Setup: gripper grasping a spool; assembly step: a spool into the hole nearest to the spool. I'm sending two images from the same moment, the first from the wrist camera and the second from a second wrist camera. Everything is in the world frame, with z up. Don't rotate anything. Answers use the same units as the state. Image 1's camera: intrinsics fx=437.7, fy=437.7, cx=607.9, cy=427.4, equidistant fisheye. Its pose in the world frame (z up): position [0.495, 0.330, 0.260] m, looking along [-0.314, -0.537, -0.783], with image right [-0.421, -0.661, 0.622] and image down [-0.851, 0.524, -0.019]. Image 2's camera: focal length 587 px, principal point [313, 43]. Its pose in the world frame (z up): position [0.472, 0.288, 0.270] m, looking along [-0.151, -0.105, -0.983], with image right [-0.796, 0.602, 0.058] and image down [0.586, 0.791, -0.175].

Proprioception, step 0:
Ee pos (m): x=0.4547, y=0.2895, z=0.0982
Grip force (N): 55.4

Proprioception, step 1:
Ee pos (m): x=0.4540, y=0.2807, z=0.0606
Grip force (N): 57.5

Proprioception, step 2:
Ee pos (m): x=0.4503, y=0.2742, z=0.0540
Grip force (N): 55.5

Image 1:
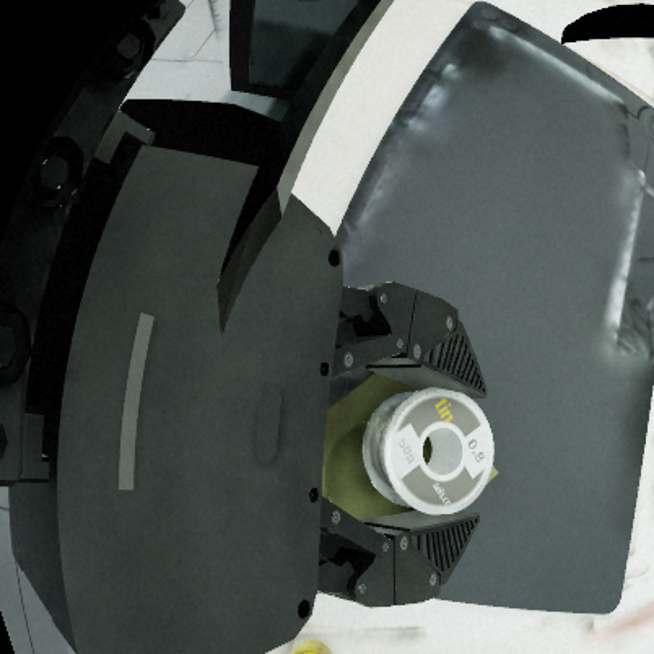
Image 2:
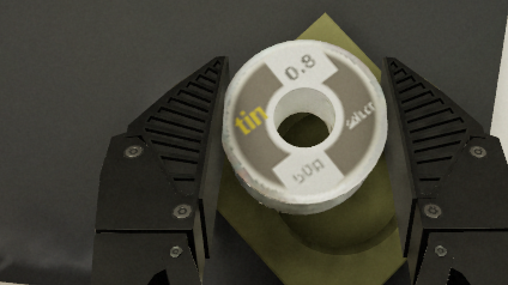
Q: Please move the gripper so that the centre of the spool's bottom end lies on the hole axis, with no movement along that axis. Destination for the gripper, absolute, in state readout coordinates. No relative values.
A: x=0.4469, y=0.2961, z=0.0540

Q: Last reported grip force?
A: 55.5 N
